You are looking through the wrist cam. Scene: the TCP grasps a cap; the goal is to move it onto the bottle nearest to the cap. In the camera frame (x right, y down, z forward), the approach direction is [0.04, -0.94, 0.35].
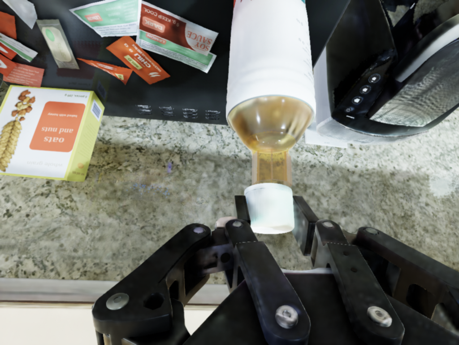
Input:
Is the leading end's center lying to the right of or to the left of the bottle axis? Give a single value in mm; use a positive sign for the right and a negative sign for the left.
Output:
-2.7
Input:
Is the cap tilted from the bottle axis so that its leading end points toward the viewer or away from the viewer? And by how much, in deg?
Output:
Away, 6°
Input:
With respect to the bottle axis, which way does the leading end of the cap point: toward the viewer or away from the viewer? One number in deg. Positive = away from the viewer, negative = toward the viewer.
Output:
6
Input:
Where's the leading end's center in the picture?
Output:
(267, 192)
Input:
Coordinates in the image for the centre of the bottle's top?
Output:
(271, 185)
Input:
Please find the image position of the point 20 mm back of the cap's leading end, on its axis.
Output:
(268, 221)
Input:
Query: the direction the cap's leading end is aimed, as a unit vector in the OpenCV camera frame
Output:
[0.06, -0.89, 0.45]
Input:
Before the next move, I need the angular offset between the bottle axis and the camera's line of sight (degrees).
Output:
72°
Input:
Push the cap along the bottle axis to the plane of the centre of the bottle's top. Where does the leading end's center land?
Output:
(267, 185)
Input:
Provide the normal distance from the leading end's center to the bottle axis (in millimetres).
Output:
2.7 mm
